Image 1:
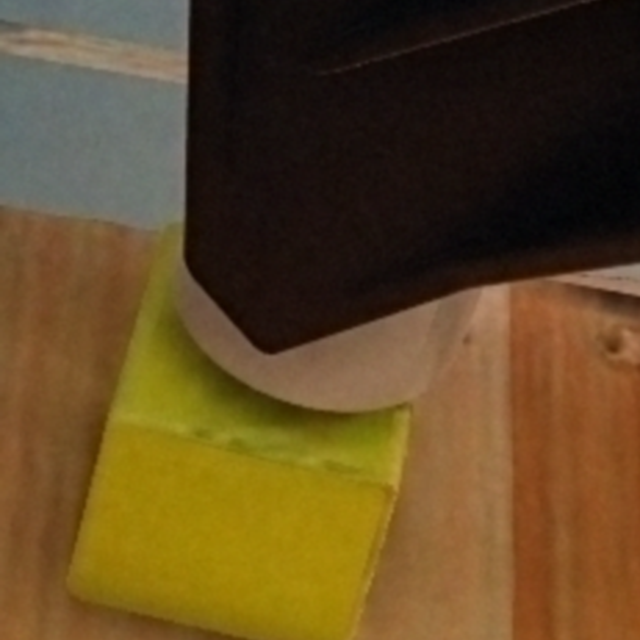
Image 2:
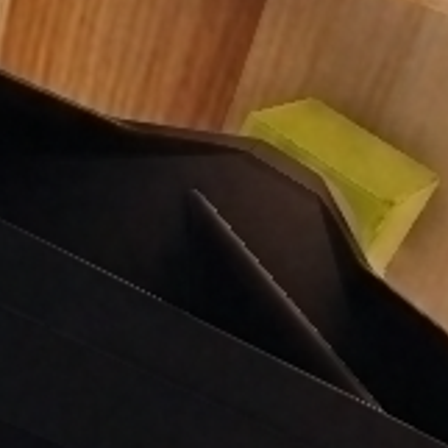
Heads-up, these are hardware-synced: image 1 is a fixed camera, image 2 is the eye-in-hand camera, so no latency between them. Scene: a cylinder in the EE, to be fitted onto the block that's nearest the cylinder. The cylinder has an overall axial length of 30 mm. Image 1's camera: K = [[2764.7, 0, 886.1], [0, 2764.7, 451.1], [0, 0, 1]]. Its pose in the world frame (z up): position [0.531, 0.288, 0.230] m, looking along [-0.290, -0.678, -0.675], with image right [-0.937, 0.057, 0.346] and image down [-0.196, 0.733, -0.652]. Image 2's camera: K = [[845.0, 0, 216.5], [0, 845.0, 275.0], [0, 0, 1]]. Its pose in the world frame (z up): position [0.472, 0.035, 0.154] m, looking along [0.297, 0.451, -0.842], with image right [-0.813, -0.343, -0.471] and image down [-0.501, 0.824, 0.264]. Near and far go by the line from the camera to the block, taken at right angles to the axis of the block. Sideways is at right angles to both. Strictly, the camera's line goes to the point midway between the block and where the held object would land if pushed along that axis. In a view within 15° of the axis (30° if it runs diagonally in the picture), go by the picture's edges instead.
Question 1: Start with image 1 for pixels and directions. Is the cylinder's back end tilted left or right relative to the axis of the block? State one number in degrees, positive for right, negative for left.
1
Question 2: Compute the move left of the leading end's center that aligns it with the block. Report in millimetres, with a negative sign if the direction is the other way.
2.3
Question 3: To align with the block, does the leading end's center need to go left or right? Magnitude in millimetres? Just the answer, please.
2.3 mm left
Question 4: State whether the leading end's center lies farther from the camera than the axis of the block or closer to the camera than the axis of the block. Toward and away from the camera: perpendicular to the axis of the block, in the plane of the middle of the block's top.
Farther
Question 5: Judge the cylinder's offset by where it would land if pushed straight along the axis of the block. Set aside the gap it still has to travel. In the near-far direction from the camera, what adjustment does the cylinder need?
Move it nearer the camera.
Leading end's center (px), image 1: (317,308)
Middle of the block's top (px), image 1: (281,345)
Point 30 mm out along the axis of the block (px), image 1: (345,127)
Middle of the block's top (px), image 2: (278,231)
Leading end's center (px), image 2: (276,244)
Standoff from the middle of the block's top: 5.8 mm
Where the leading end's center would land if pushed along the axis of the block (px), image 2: (290,236)
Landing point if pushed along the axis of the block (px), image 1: (305,348)
